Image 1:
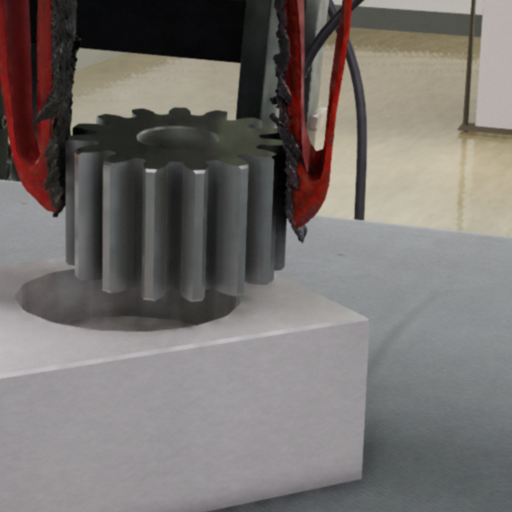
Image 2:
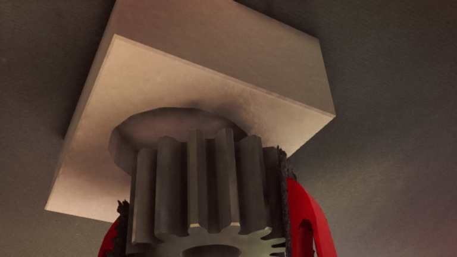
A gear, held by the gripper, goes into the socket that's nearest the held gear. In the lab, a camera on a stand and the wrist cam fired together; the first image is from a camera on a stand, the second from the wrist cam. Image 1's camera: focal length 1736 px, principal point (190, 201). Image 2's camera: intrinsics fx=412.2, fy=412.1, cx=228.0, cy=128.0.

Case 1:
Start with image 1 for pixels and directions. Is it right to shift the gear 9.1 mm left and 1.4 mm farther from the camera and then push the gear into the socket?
Not yet. Swing the gear's rear end 5° farther from the camera, pivoting on its leading end. Then make that move, and slide it straight in.
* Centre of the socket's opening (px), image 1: (128, 296)
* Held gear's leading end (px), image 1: (175, 261)
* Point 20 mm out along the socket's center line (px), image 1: (129, 197)
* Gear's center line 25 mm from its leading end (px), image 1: (177, 138)
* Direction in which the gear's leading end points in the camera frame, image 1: [-0.02, 0.95, 0.32]
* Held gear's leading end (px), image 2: (207, 167)
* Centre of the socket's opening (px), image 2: (181, 153)
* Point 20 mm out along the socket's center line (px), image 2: (177, 213)
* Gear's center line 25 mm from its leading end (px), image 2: (210, 253)
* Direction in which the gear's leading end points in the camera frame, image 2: [-0.06, -0.83, 0.55]
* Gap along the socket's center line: 7.7 mm
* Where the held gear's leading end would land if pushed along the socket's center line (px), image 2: (208, 146)
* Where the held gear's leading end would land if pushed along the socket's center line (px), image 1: (174, 299)
